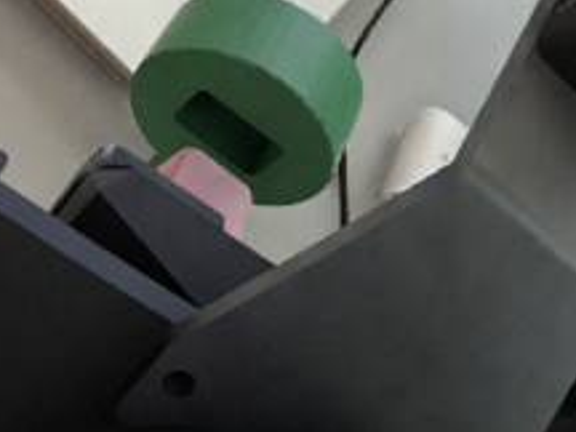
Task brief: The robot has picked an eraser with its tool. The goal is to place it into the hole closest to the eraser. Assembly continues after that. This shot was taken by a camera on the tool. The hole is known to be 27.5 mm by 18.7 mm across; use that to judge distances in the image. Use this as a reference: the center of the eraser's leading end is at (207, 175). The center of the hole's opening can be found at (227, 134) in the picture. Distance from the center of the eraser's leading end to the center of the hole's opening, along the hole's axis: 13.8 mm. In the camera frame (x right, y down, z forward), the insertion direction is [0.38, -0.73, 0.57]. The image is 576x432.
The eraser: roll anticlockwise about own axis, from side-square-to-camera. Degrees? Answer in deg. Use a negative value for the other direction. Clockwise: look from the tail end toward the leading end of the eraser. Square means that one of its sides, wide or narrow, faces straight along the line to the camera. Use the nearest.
-19.2
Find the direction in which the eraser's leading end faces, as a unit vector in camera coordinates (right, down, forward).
[0.30, -0.74, 0.60]
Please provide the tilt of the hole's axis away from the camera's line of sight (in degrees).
54.3°
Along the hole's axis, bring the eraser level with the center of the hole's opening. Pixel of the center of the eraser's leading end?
(228, 136)
